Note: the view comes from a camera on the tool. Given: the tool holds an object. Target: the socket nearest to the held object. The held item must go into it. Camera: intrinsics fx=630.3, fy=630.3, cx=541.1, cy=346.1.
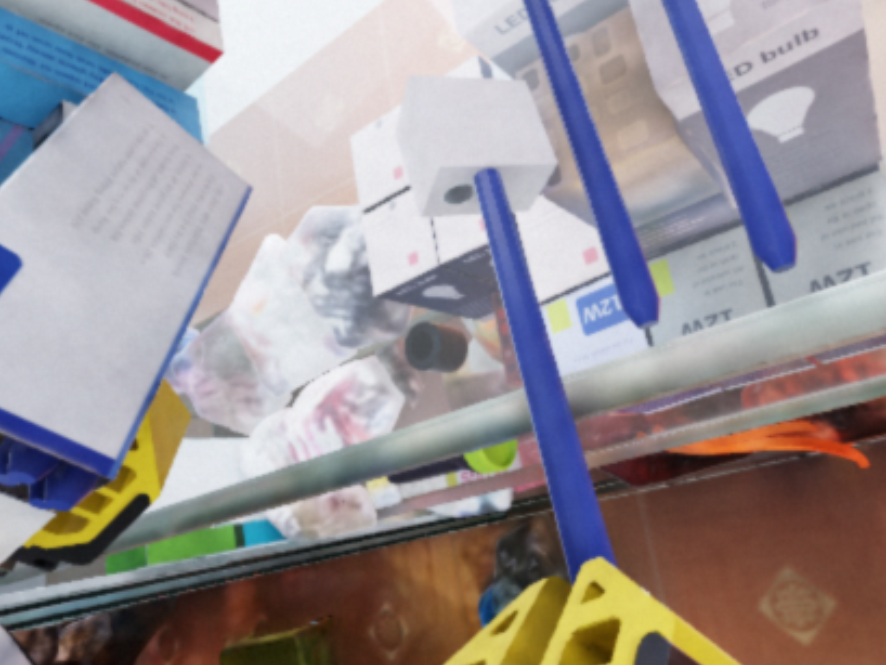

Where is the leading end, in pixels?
[486, 178]

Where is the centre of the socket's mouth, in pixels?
[459, 194]

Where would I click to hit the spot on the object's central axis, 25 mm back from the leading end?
[506, 249]

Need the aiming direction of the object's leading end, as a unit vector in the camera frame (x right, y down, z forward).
[-0.24, -0.87, 0.43]

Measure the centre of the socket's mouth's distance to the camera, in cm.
19.0 cm

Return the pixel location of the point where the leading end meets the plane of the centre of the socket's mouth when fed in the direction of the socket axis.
[484, 172]

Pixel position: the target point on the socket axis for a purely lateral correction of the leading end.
[461, 200]

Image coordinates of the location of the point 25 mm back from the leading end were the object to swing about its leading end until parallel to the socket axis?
[513, 254]

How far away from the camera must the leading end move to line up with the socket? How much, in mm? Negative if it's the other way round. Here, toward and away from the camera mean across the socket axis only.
+6.6

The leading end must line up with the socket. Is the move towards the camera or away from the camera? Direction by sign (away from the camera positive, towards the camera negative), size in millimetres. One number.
+6.6

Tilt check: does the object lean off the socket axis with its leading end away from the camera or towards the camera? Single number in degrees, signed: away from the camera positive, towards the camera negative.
+8

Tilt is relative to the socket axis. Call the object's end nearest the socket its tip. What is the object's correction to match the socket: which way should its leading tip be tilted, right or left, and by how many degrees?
Left, 3 degrees

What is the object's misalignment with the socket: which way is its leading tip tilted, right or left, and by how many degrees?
Right, 3 degrees

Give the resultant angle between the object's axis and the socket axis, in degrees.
9
